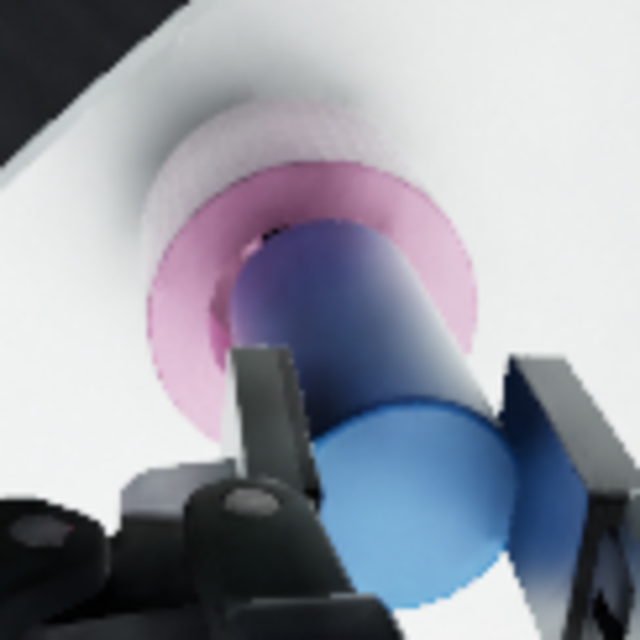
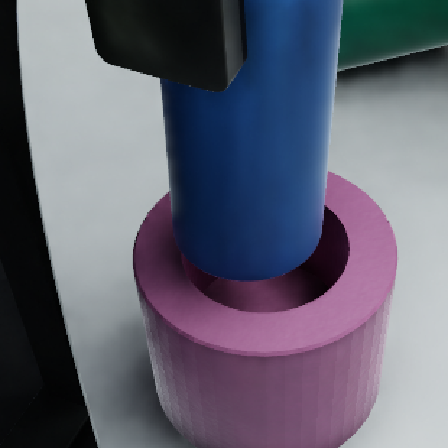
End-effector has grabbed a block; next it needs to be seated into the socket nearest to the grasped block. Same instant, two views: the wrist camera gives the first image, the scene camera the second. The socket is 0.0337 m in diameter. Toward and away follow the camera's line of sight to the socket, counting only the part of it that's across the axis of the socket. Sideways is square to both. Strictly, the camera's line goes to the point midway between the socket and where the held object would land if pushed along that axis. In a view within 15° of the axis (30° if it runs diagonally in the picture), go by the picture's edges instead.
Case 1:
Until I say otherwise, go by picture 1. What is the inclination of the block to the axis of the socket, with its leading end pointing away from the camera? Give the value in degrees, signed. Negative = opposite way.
-1
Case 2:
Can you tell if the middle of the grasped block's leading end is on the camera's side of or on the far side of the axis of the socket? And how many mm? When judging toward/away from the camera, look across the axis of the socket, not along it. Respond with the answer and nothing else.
Camera's side, 3 mm
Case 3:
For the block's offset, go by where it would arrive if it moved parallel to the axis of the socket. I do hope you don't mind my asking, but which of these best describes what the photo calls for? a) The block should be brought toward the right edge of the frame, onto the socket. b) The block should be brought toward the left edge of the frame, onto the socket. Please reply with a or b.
b
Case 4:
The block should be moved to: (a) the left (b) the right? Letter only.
a
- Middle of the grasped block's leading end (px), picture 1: [323, 305]
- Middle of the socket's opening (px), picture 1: [315, 321]
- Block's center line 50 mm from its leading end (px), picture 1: [383, 465]
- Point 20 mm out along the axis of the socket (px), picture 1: [333, 374]
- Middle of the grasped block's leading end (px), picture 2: [247, 228]
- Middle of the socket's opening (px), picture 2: [265, 246]
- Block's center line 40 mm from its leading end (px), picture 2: [246, 56]
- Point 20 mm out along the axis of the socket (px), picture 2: [263, 171]
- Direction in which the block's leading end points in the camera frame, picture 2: [-0.03, 0.65, 0.76]
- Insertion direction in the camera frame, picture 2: [-0.01, 0.64, 0.77]
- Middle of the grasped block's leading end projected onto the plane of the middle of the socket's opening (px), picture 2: [248, 238]
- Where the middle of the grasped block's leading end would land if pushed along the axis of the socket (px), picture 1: [321, 298]
